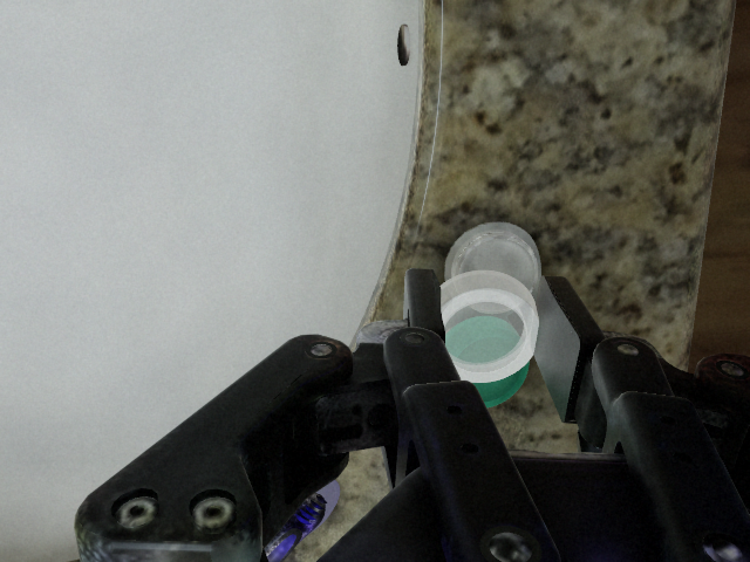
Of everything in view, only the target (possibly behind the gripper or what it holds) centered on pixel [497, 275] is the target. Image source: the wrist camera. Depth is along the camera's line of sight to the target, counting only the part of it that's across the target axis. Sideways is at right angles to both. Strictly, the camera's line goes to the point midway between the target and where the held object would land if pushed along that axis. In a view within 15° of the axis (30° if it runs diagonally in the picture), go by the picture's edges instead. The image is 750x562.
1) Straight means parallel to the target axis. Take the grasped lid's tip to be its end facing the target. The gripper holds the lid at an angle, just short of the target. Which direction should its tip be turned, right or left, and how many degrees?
Left, 7 degrees

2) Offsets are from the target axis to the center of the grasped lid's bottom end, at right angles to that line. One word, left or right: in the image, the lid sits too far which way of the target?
left

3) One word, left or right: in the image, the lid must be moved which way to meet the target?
right
